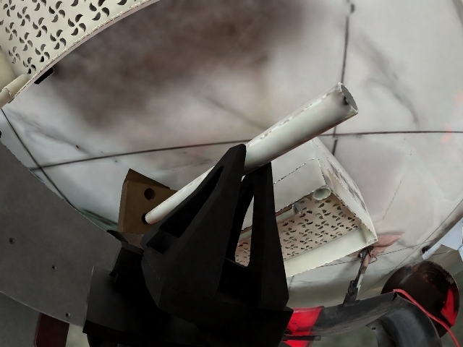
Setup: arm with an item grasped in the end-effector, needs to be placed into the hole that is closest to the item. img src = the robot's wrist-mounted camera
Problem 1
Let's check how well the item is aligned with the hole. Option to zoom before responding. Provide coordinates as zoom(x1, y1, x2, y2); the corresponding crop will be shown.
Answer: zoom(90, 160, 190, 260)
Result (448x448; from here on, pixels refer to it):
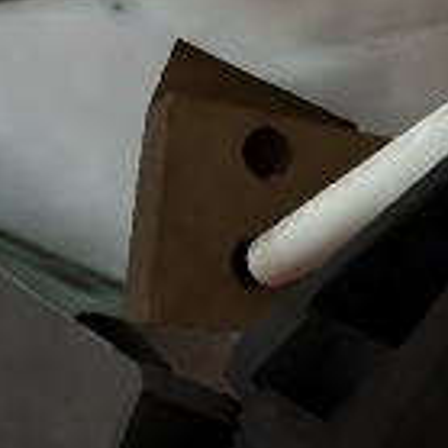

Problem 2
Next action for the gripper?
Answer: Tilt the item's back end 8° down in the image and 3° away from the camera, pivoting on its leading end. Then guide it straight in.

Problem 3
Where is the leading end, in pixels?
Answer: (272, 260)

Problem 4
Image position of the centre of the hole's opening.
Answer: (256, 263)

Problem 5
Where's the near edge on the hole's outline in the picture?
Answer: (231, 265)

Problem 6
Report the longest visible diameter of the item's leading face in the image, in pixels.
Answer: 53 px

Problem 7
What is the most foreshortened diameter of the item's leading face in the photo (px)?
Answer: 48 px

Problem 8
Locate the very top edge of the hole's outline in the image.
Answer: (253, 236)

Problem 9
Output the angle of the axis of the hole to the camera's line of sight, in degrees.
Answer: 19°

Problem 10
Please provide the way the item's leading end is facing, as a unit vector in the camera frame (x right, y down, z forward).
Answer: [-0.59, 0.34, 0.73]

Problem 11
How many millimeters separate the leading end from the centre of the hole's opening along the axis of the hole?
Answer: Hard to tell at this size: probably 6 to 38 mm. A closer look would settle it.

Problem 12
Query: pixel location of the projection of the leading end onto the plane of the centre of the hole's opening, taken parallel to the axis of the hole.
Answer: (255, 262)

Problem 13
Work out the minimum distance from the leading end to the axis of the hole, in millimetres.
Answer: 0.6 mm
